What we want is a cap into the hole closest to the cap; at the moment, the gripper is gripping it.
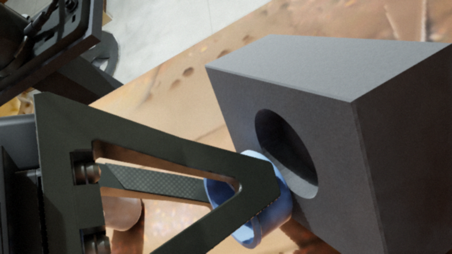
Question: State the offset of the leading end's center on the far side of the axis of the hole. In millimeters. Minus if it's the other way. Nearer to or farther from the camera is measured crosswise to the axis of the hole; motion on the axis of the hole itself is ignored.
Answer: 24.3
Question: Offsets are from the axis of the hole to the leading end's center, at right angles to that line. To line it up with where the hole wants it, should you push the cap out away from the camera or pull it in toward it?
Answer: Pull in
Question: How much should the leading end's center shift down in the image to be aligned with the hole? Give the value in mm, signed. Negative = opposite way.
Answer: -6.4
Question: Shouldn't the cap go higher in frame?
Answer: Yes
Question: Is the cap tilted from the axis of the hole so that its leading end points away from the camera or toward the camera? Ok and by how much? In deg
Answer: Away, 7°
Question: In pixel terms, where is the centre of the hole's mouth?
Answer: (284, 154)
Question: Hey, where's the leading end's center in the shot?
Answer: (268, 183)
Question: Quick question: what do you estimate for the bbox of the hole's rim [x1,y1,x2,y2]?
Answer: [254, 109, 318, 198]
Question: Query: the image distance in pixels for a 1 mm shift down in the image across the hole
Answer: 2.9
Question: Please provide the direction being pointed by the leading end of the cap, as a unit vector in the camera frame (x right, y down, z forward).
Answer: [0.80, -0.42, 0.42]
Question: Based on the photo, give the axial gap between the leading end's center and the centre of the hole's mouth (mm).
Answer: 2.4 mm
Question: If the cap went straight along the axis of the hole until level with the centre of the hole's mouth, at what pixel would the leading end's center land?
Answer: (272, 180)
